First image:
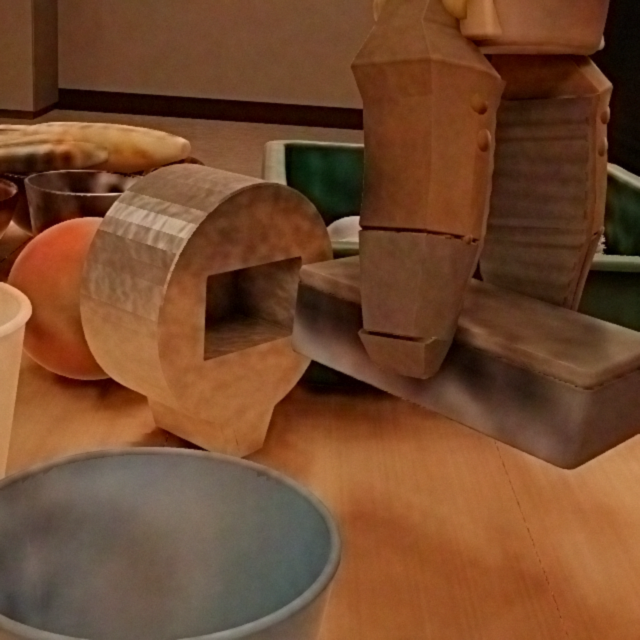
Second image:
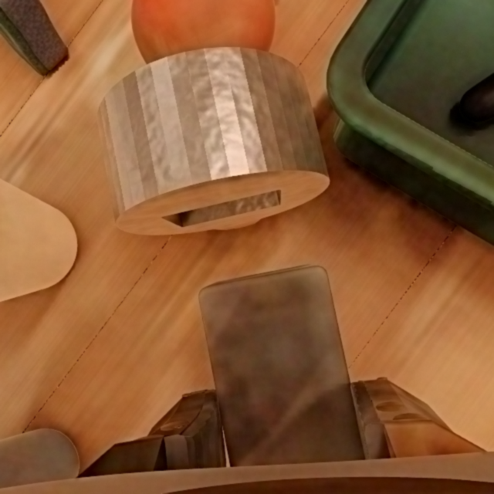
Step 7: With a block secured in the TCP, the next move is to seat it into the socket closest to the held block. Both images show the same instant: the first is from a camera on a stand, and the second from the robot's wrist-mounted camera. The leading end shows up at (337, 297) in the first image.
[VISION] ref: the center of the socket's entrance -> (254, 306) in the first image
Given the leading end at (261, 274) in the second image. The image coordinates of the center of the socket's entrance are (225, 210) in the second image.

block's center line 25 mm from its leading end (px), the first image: (386, 315)
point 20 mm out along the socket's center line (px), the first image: (290, 318)
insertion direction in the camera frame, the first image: [-0.75, -0.25, 0.61]
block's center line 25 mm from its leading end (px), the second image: (271, 329)
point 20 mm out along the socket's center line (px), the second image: (234, 250)
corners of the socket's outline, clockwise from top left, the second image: (160, 217), (280, 189), (280, 204), (182, 227)
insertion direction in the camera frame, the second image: [-0.21, -0.97, 0.09]
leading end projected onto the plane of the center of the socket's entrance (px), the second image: (245, 201)
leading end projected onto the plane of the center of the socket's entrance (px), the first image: (274, 277)
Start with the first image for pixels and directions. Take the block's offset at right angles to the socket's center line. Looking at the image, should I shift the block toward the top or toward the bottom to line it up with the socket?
Shift it toward the bottom of the image.
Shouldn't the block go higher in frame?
No
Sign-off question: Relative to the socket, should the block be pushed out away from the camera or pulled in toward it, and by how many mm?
In toward the camera, 6.1 mm
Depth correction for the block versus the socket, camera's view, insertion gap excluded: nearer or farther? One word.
nearer
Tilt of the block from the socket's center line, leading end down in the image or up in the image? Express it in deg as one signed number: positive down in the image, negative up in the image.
-3
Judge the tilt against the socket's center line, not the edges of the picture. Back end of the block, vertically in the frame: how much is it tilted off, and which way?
3°, down
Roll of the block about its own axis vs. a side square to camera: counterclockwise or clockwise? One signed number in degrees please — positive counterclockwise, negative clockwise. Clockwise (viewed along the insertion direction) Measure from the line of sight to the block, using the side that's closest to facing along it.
22
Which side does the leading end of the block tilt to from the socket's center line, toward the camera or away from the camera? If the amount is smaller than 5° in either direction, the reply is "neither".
neither
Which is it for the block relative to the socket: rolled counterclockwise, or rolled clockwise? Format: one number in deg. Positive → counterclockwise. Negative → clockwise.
-1
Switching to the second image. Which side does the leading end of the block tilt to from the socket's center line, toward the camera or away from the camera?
toward
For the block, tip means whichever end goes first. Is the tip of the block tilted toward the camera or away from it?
toward
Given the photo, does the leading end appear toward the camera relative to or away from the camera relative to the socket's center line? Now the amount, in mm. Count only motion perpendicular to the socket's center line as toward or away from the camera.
toward, 11.6 mm
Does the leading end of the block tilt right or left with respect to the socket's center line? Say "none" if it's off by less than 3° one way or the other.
none
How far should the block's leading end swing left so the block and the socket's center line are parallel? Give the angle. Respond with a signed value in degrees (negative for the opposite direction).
1
